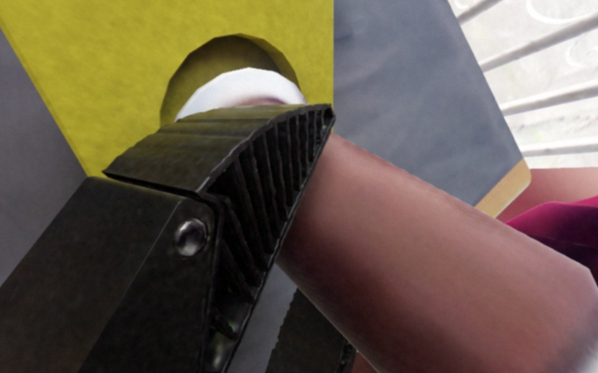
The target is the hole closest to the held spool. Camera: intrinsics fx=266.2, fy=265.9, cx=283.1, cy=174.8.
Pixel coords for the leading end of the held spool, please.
[247, 151]

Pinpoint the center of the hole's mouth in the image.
[244, 125]

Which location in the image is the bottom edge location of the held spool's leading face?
[212, 217]

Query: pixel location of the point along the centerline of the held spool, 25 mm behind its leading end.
[277, 173]

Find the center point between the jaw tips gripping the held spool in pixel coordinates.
[330, 170]

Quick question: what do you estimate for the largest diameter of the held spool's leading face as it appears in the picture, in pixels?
160

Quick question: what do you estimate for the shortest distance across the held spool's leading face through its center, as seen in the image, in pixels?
129

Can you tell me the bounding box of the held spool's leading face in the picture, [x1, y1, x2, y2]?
[165, 67, 307, 217]

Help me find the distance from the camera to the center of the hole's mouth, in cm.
13.7 cm

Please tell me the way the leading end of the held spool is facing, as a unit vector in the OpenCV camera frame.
[-0.59, -0.45, 0.67]

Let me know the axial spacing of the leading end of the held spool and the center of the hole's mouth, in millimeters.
7.0

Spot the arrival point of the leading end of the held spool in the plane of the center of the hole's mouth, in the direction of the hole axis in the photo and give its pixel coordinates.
[240, 147]

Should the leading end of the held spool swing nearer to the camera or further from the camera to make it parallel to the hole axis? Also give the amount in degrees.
1 degree nearer

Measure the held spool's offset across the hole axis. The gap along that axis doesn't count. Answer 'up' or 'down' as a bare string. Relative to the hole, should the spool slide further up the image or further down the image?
up

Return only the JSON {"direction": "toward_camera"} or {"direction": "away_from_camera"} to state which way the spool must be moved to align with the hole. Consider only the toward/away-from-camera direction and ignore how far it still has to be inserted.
{"direction": "toward_camera"}
